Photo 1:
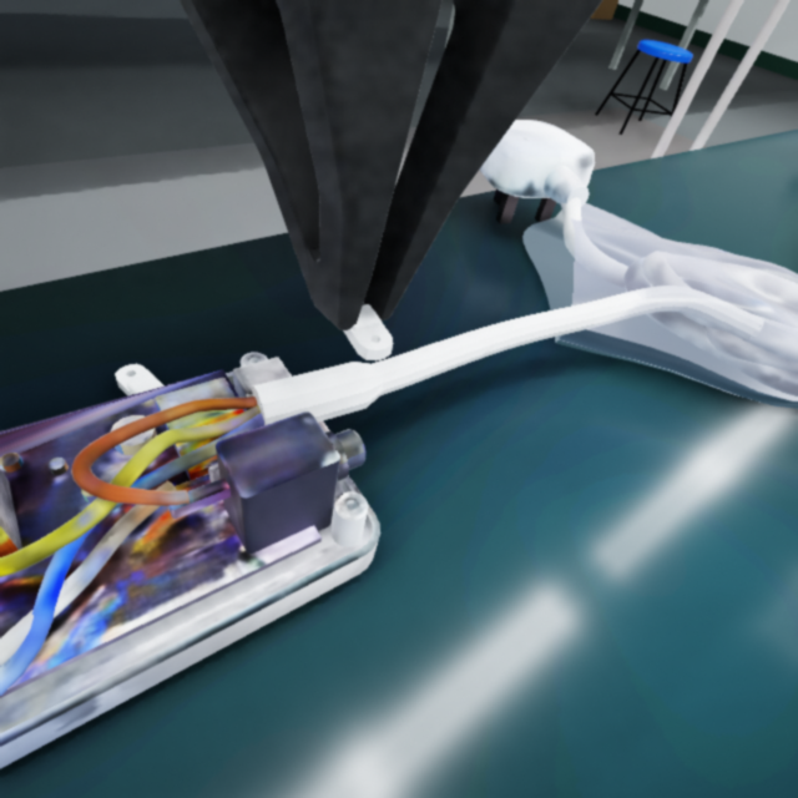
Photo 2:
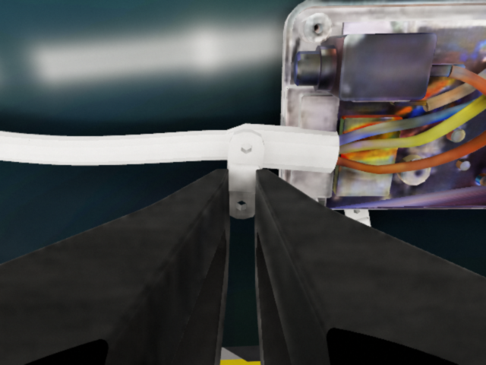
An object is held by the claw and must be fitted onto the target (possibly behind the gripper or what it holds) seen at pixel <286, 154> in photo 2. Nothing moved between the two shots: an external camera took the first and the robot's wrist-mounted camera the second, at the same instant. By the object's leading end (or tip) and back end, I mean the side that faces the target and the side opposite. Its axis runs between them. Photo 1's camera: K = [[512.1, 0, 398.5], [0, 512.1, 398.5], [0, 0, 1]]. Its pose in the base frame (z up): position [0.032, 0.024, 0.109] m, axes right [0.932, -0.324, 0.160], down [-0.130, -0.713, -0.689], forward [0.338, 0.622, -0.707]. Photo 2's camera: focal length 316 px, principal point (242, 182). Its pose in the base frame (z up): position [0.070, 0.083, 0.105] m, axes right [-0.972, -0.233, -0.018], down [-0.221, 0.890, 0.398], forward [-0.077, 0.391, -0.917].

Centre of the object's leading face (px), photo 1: (359, 329)
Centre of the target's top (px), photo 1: (316, 378)
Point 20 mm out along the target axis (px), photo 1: (321, 307)
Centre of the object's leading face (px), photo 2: (244, 173)
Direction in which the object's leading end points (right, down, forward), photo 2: [0.02, -0.38, 0.93]
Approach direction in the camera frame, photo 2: [0.02, -0.40, 0.92]
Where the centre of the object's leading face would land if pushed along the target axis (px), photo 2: (244, 158)
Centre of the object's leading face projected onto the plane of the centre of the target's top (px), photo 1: (355, 362)
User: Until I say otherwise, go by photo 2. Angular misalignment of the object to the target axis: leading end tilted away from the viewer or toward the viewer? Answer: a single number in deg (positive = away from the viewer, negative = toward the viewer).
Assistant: +1
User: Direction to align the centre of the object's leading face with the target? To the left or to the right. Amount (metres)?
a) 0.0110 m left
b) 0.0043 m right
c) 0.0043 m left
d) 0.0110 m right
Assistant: d
